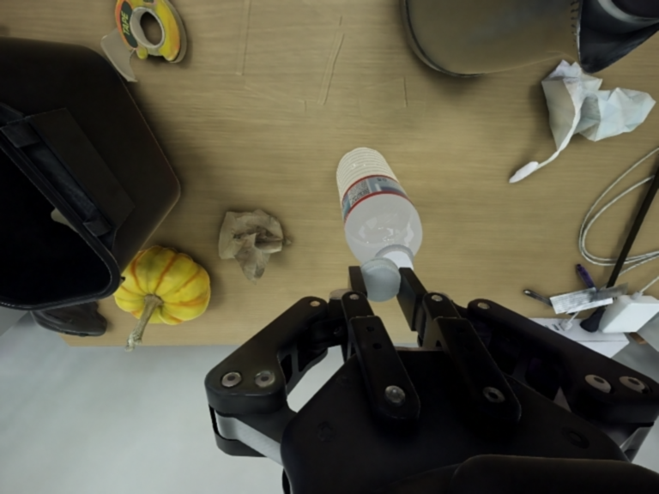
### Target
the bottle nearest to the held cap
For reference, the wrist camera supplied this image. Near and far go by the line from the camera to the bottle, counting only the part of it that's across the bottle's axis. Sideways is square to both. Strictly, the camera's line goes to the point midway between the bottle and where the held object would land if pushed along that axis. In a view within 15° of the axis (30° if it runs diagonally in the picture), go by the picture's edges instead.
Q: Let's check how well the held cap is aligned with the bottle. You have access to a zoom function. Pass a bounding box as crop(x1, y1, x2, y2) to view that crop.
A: crop(300, 190, 440, 330)
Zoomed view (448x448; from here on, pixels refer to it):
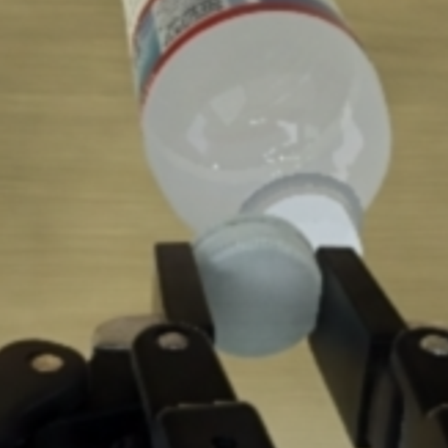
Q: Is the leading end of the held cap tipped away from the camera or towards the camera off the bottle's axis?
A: Away
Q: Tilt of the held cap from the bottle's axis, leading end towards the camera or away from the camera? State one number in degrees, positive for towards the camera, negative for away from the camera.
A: -11
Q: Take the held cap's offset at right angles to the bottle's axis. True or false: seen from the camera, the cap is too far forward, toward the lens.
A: True
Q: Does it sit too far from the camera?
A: No.
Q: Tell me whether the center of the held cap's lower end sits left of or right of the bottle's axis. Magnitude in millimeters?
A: Left, 13 mm
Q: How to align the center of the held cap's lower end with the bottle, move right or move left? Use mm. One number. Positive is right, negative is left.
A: 13
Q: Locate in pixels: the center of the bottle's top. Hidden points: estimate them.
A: (310, 260)
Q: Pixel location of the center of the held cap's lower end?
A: (247, 272)
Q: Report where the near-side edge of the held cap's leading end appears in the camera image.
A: (227, 215)
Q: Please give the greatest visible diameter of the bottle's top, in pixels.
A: 105 px
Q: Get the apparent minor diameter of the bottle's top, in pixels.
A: 74 px
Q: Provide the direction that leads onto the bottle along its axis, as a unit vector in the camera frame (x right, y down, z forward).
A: [-0.04, -0.60, 0.80]
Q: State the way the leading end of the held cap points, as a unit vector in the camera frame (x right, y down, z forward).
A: [0.02, -0.43, 0.90]
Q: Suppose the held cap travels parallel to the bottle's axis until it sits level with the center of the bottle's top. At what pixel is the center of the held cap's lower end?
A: (239, 244)
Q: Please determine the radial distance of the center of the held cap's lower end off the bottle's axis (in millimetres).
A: 17 mm
